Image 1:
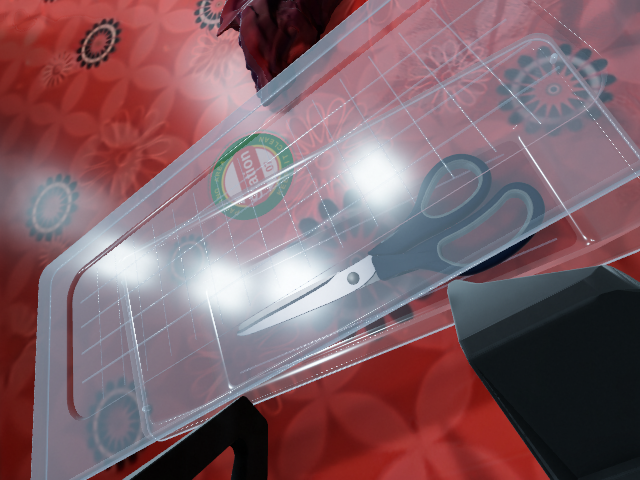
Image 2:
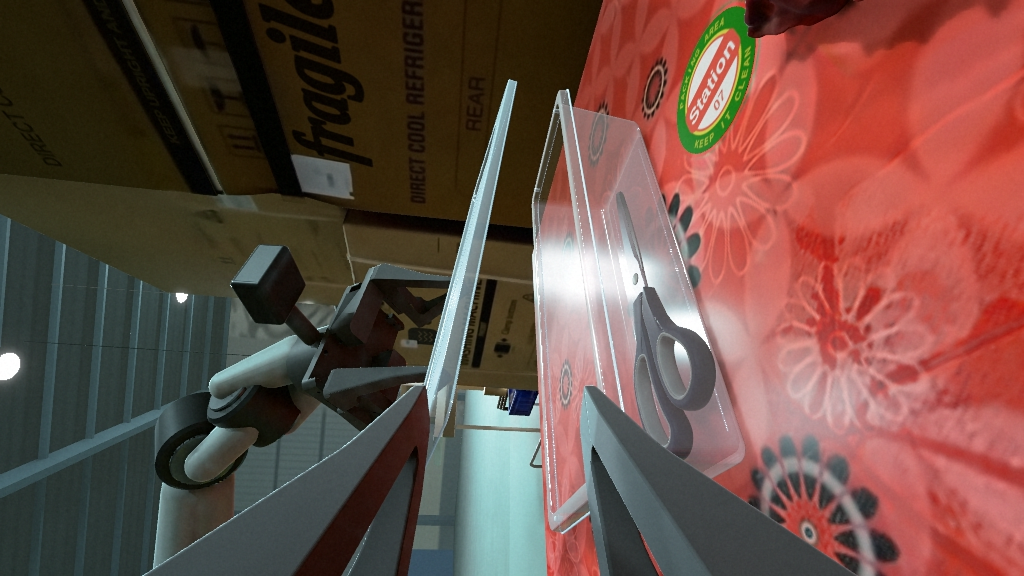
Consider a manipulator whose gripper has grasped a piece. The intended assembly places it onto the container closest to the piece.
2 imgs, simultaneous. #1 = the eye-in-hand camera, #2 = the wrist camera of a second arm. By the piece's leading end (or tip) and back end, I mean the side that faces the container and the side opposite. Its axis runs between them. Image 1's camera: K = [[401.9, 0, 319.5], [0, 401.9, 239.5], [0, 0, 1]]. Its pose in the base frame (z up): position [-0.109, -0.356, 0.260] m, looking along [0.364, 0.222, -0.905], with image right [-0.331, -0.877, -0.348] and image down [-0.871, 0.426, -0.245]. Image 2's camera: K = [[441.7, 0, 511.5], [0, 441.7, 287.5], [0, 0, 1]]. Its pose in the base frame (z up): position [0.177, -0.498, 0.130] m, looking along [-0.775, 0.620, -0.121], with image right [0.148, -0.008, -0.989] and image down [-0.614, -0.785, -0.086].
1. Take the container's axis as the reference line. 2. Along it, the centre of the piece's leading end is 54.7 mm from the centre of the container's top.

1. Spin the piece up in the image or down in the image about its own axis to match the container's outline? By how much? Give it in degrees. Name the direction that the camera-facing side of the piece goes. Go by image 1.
Down, 4°
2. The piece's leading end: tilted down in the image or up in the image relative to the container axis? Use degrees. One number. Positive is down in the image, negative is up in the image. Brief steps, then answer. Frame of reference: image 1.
Leading end at (264, 220)
10 mm back along its center line: (248, 211)
If it were straight, that would be at (251, 212)
The difference has a component of 2.5 px up in the image
At about 2.47 px/mm, that's 2.5 / 2.47 = 1.0 mm
Its back end leans asin(1.0 / 10) = 6° that way, so its leading end points down in the image
Answer: 6
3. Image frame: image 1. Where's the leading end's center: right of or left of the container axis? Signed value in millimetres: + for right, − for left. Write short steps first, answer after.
Leading end at (264, 220), container at (333, 245)
Gap along the axis ≈ 54.7 mm
Pushed straight on, it lands at (313, 250)
Its miss has a component of 21.0 px left
Scale that way ≈ 1.8 px/mm
Offset = 21.0 / 1.8 = 11.7 mm
Answer: -11.7
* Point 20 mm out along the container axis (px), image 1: (320, 235)
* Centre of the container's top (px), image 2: (554, 276)
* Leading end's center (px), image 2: (472, 253)
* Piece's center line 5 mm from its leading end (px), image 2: (464, 251)
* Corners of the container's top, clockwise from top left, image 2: (559, 84), (617, 476), (548, 534), (531, 201)
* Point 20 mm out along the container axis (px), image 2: (524, 274)
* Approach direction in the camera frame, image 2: [0.99, 0.09, 0.12]
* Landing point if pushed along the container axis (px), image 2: (554, 261)
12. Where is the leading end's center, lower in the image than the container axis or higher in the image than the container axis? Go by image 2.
Higher
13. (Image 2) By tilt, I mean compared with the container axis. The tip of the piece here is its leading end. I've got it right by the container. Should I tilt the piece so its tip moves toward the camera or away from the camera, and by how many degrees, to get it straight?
Tip toward the camera, 2°
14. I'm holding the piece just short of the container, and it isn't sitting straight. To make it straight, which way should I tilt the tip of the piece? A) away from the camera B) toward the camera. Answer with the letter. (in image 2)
B
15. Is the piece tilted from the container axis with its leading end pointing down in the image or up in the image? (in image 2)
Down
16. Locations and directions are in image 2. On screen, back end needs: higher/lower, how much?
Lower, 11°
